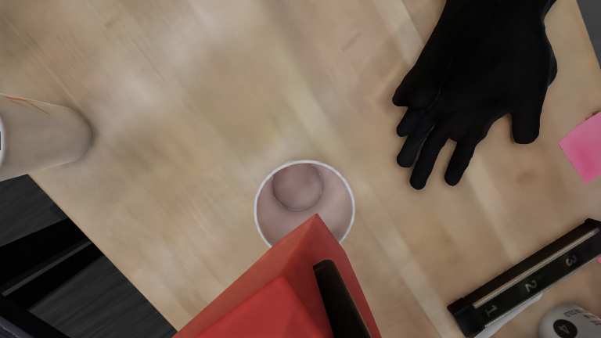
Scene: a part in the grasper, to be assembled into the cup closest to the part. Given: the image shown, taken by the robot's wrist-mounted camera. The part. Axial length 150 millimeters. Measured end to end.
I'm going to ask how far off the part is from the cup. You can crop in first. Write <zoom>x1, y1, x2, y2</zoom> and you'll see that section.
<zoom>200, 78, 460, 338</zoom>
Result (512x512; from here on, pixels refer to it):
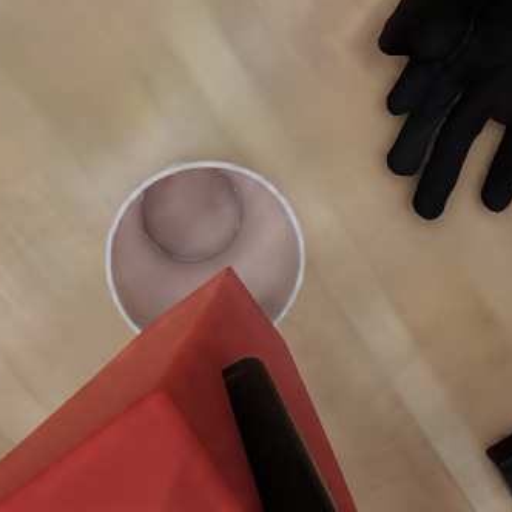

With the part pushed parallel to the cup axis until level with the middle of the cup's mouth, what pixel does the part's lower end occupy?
[215, 321]

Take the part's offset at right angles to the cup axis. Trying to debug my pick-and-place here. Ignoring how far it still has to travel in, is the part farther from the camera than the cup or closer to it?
Farther

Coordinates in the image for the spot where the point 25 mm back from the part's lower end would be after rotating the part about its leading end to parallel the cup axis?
[228, 370]

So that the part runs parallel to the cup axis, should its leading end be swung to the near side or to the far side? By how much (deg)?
19° to the near side

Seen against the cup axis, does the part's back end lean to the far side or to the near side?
Near side

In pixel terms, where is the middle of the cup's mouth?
[206, 263]

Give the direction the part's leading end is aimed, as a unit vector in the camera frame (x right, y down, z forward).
[0.10, 0.13, 0.99]

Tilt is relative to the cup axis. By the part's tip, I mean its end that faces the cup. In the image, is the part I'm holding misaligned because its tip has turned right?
Yes

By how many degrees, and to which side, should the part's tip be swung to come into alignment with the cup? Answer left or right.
6 degrees, left

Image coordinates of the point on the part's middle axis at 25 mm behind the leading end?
[214, 348]

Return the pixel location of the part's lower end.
[218, 332]

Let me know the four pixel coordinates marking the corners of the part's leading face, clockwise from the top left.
[151, 321], [230, 264], [287, 344], [206, 403]

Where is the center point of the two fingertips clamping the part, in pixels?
[127, 487]

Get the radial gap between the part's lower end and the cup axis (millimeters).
24

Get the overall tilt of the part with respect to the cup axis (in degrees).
20
